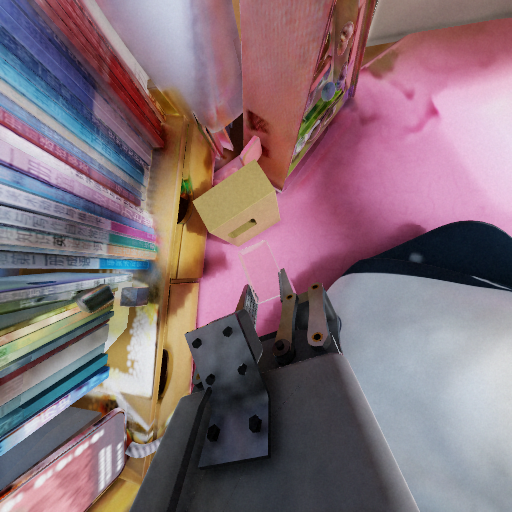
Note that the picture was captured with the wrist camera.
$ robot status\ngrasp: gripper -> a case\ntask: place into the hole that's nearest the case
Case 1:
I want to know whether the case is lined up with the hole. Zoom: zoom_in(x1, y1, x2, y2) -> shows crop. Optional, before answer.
zoom_in(180, 190, 320, 330)
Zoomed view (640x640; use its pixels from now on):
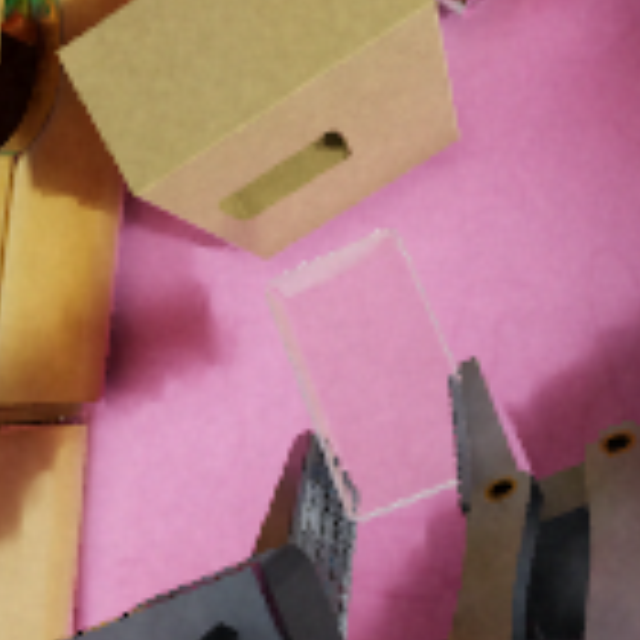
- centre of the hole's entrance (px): (287, 178)
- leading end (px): (333, 261)
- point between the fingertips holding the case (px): (403, 439)
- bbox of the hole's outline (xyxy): [212, 126, 354, 224]
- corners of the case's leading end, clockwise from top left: (256, 279), (392, 219), (404, 245), (281, 299)
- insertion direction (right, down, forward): [-0.50, -0.85, 0.17]
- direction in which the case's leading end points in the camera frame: [-0.36, -0.89, 0.27]
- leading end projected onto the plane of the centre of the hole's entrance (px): (270, 154)
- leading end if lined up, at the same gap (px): (344, 276)
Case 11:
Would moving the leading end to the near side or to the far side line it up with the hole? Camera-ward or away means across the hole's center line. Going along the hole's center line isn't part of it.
far side
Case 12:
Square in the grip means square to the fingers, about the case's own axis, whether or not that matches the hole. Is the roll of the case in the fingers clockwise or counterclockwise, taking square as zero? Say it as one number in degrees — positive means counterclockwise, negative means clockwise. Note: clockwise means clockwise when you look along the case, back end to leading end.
-8.4
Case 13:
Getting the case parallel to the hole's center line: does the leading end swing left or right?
left
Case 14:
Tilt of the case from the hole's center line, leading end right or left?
right
